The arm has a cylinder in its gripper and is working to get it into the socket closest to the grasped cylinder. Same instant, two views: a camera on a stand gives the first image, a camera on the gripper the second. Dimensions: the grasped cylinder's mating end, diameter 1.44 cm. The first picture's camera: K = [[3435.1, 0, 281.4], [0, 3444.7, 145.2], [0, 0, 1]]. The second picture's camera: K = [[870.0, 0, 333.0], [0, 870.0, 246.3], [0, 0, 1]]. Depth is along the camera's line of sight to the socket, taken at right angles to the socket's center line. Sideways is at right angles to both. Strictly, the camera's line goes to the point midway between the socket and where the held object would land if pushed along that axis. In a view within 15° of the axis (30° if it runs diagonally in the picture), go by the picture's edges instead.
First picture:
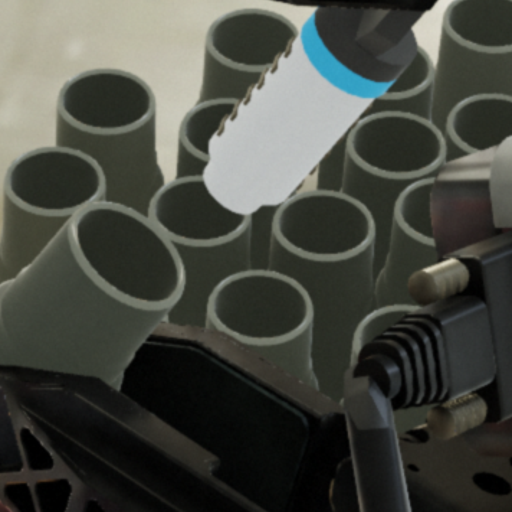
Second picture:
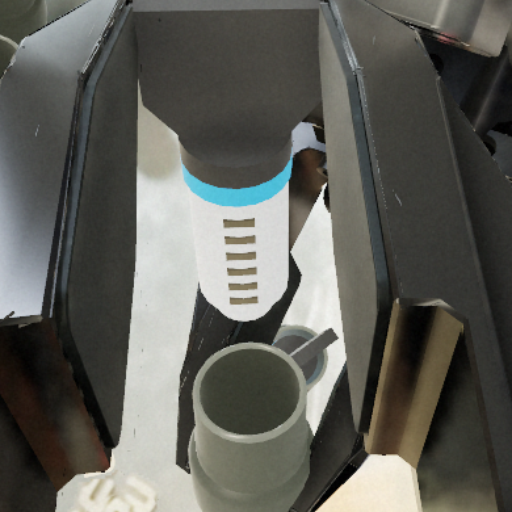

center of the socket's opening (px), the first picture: [129, 252]
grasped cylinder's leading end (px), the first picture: [230, 188]
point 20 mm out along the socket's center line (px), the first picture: [198, 170]
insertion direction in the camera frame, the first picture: [-0.54, 0.64, 0.55]
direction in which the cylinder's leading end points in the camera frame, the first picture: [-0.55, 0.63, 0.54]
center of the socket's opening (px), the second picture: [250, 388]
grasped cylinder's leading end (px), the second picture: [244, 297]
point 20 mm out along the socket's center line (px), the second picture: [246, 325]
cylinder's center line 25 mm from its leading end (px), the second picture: [238, 194]
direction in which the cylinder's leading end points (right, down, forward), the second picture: [-0.04, 0.65, 0.76]
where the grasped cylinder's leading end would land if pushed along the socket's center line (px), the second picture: [248, 362]
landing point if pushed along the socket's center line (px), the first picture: [160, 271]
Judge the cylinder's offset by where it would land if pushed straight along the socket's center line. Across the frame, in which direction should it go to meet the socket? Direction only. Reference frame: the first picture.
left
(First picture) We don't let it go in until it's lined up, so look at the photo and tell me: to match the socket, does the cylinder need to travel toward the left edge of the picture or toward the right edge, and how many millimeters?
Toward the left edge, 6 mm
